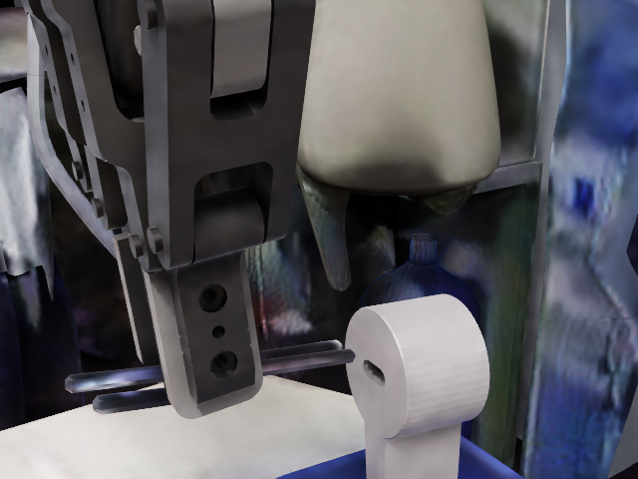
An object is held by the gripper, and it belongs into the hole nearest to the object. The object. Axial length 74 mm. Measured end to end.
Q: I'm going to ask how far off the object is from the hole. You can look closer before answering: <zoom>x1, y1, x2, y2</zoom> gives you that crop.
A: <zoom>230, 230, 420, 420</zoom>
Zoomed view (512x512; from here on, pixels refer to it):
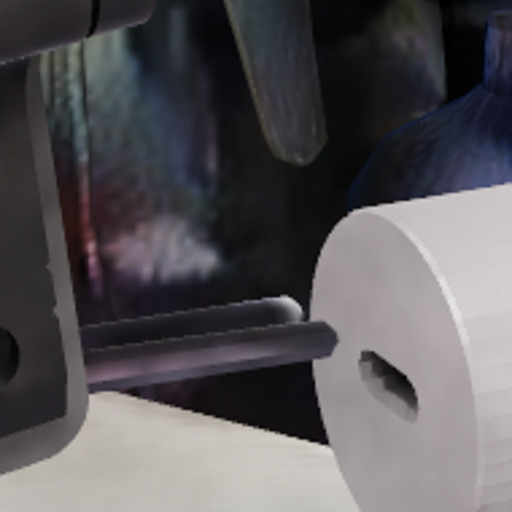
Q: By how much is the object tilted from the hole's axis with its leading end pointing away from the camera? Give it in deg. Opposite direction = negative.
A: +1
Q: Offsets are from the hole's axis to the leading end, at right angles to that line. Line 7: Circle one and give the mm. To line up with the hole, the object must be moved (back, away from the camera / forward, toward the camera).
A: Back, away from the camera, 4.0 mm
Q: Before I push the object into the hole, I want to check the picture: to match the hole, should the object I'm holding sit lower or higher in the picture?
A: lower
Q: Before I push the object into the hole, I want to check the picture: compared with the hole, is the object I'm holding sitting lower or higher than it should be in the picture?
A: higher
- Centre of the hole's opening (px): [388, 385]
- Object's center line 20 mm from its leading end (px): [133, 351]
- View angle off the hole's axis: 64°
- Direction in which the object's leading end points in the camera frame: [0.91, -0.08, 0.41]
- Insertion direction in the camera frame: [0.91, -0.12, 0.40]
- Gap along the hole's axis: 0.84 cm
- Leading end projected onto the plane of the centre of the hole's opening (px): [390, 311]
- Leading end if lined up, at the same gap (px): [315, 400]
